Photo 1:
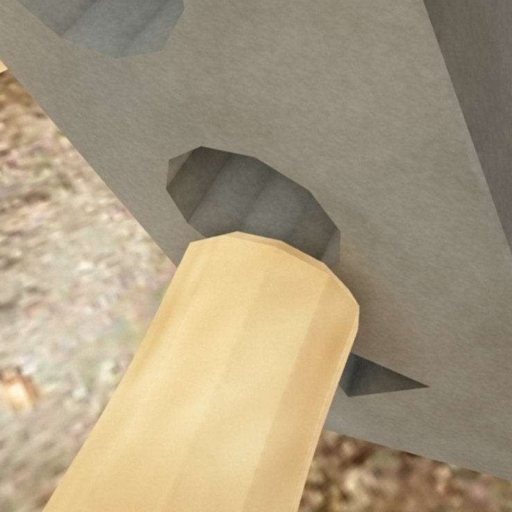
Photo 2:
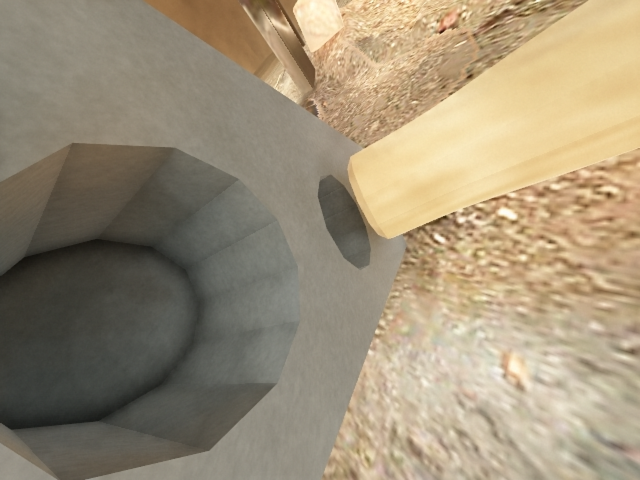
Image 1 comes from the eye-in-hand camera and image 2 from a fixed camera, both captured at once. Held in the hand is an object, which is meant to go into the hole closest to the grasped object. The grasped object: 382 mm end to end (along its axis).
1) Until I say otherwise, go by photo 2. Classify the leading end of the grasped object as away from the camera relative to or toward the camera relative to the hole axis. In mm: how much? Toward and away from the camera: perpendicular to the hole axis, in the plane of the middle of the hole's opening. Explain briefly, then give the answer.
Photo 2: leading end at (366, 201), hole at (347, 220)
Photo 1: leading end at (276, 277), hole at (250, 217)
Let g be the gap along the axis, d the offset away from photo 2's camera, and s the offset downward in photo 2
s ≈ -3.6 mm
In photo 2 it looks 8.8 mm out along the axis: 0.94 g + 0.34 d + 0.01 s = 8.8
In photo 1 it looks 9.2 mm across the axis (right is positive): 0.75 d - 0.66 s = 9.2
Solving: g = 6.1 mm, d = 9.1 mm
Answer: Away, 9.1 mm
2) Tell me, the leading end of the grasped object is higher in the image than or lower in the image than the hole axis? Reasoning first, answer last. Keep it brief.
Leading end at (366, 201), hole at (347, 220)
Gap along the axis ≈ 6.1 mm
Pushed straight in, it lands at (351, 208)
Its miss has a component of 10.0 px up in the image
Scale that way ≈ 2.77 px/mm
Offset = 10.0 / 2.77 = 3.6 mm
Answer: Higher
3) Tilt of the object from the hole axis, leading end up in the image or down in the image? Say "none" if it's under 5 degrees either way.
none
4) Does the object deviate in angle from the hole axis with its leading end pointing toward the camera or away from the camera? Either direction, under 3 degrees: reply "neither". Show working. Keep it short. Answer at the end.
Leading end at (366, 201)
50 mm back along its center line: (538, 115)
If it were straight, that would be at (547, 116)
The difference has a component of 7.8 px away from the camera
At about 2.18 px/mm, that's 7.8 / 2.18 = 3.6 mm
Its back end leans asin(3.6 / 50) = 4° that way, so its leading end points toward the camera
Answer: Toward
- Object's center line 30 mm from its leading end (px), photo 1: (205, 445)
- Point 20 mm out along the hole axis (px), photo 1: (196, 312)
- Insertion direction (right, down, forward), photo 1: [0.42, -0.72, 0.55]
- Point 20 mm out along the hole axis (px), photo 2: (406, 194)
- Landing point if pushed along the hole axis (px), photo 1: (290, 250)
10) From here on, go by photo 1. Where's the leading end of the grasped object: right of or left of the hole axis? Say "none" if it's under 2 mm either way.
Right
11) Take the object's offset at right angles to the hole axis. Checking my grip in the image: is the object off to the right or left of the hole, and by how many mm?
Right, 9.0 mm
